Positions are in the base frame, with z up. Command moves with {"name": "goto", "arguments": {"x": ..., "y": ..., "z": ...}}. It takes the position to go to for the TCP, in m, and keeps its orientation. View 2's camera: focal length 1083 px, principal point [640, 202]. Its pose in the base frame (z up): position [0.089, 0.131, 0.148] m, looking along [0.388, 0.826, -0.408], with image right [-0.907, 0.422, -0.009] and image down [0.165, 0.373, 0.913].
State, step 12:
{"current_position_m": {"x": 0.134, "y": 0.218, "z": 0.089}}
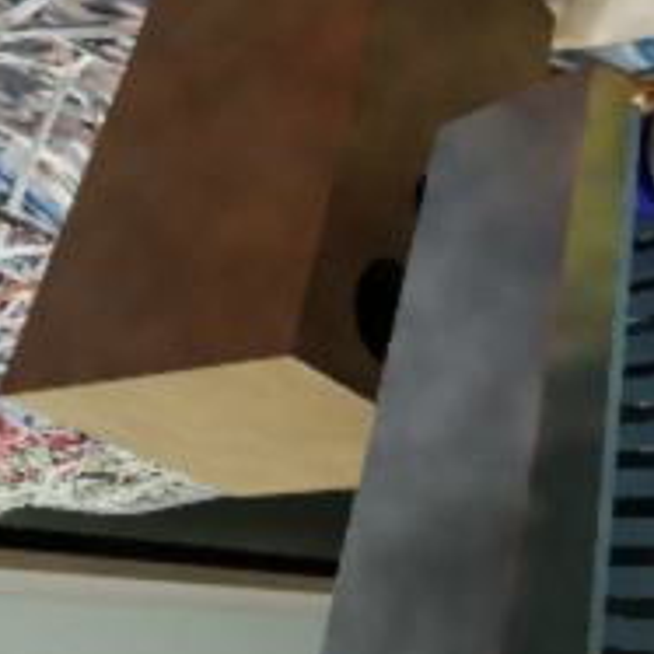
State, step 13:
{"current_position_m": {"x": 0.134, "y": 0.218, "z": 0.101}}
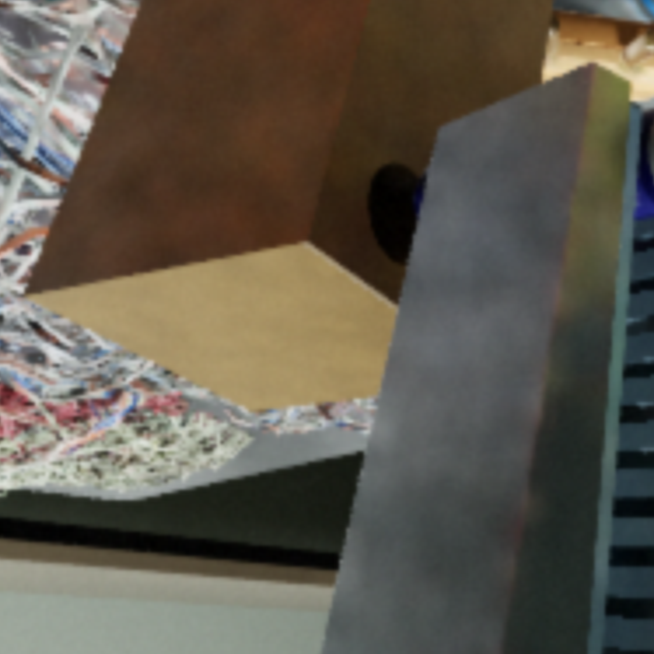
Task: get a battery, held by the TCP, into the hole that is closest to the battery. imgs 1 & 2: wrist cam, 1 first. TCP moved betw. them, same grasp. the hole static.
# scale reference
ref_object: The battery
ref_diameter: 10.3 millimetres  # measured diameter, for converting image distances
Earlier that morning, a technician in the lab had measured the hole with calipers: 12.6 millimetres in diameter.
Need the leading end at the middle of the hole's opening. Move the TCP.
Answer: {"name": "goto", "arguments": {"x": 0.140, "y": 0.217, "z": 0.101}}
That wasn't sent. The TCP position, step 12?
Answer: {"x": 0.134, "y": 0.218, "z": 0.089}
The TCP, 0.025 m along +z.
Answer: {"name": "goto", "arguments": {"x": 0.134, "y": 0.218, "z": 0.126}}
